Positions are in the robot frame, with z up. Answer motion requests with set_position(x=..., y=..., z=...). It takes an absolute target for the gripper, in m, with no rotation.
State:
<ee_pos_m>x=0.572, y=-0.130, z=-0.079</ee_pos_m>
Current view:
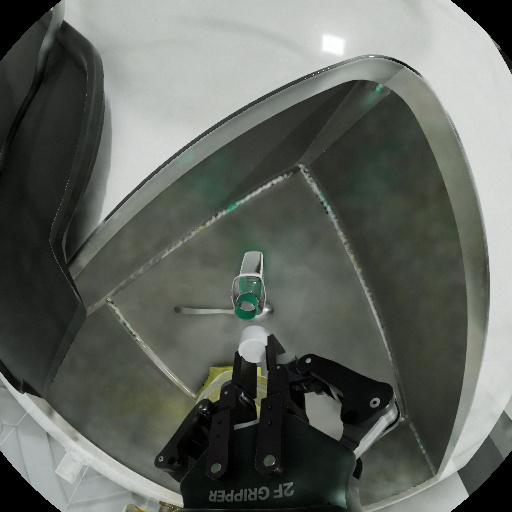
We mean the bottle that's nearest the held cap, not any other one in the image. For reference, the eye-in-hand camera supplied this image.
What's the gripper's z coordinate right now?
-0.079 m
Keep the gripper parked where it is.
set_position(x=0.572, y=-0.130, z=-0.079)
